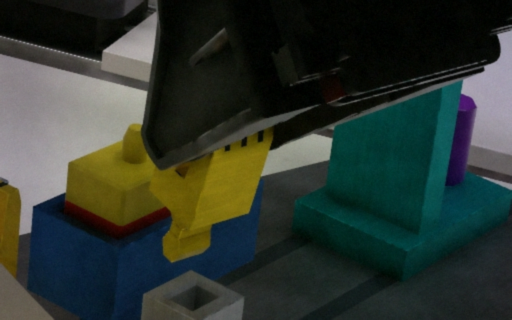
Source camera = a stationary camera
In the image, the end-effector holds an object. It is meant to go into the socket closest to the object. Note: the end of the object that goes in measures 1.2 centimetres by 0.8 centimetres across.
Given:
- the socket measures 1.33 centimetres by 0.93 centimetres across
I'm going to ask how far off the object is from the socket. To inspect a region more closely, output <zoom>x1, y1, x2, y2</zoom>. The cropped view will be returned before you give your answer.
<zoom>40, 70, 290, 320</zoom>
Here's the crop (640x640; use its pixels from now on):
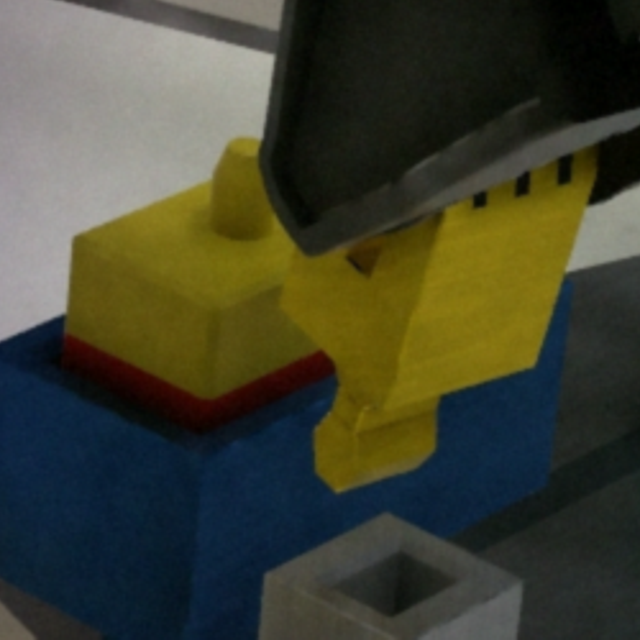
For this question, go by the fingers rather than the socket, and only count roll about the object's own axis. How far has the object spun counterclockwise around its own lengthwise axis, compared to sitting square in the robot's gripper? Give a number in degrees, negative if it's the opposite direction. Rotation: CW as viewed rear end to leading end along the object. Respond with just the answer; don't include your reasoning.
0.0
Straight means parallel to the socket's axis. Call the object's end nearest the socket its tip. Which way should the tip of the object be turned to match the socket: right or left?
Right
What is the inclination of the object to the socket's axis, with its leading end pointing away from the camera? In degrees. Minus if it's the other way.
9.2
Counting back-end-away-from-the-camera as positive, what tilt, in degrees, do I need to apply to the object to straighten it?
9.2 degrees
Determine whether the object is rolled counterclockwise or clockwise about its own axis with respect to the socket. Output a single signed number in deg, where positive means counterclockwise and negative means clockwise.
-10.6
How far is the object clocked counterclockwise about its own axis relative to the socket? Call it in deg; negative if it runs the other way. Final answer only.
-10.6
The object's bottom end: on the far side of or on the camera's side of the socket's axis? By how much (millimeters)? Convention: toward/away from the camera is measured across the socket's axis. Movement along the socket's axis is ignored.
Camera's side, 2.2 mm
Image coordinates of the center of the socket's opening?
(395, 575)
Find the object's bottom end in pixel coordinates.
(365, 470)
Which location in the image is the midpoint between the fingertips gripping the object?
(384, 118)
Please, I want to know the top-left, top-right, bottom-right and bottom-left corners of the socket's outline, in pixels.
(319, 579), (400, 537), (469, 572), (389, 614)
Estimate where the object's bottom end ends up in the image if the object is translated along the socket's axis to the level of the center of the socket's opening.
(353, 580)
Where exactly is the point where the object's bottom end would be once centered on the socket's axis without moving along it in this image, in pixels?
(407, 466)
